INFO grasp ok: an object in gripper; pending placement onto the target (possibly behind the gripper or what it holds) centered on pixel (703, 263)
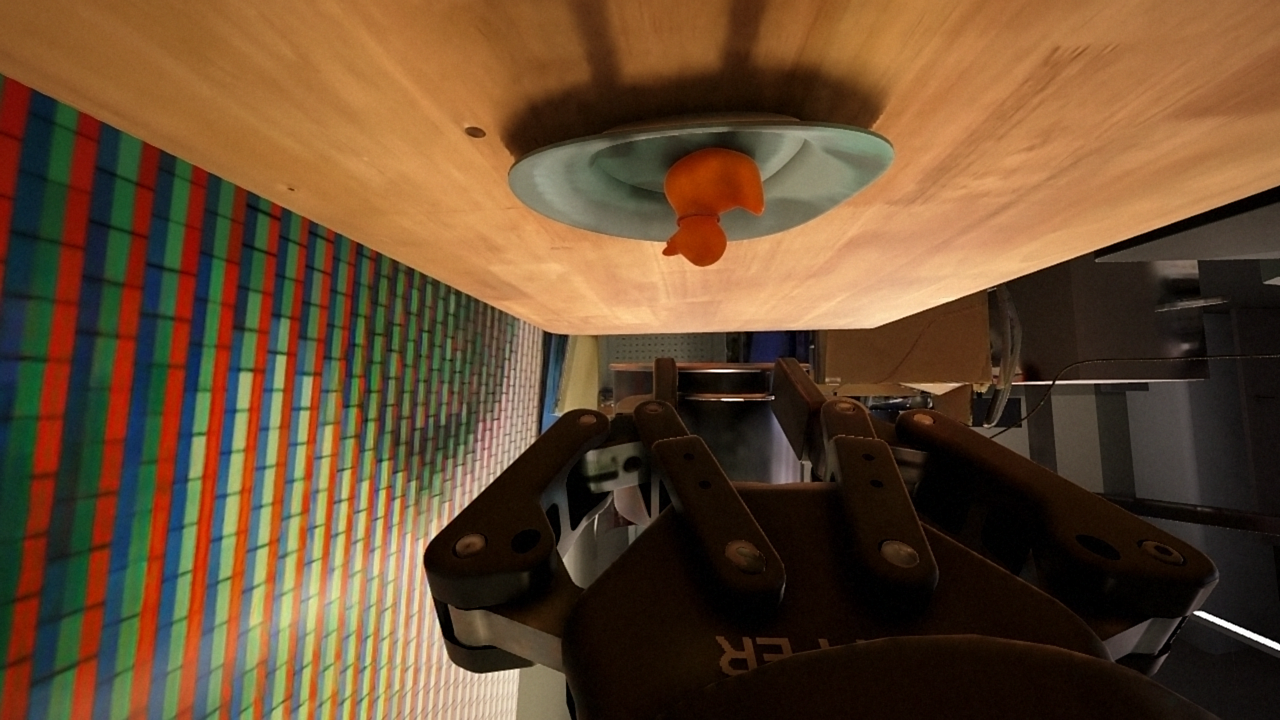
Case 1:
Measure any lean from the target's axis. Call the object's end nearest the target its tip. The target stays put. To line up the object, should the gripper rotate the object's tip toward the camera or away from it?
Rotate the tip 5° away from the camera.
